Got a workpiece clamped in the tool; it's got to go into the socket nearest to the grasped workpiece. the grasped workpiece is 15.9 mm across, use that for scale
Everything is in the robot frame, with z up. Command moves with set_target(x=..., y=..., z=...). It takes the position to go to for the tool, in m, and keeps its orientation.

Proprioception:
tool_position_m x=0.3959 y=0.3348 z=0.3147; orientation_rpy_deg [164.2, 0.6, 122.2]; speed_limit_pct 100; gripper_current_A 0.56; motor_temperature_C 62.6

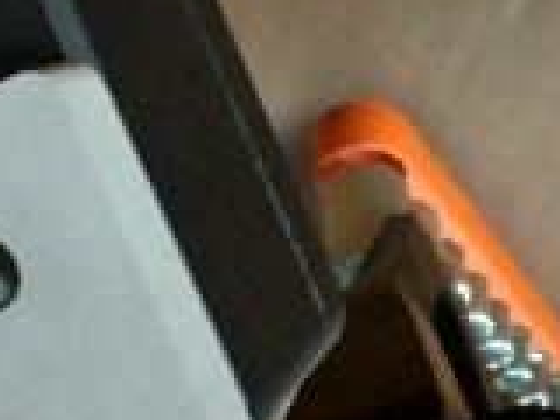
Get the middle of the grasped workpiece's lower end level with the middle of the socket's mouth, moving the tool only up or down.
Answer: set_target(x=0.3959, y=0.3348, z=0.3119)

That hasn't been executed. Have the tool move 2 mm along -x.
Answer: set_target(x=0.3939, y=0.3348, z=0.3147)
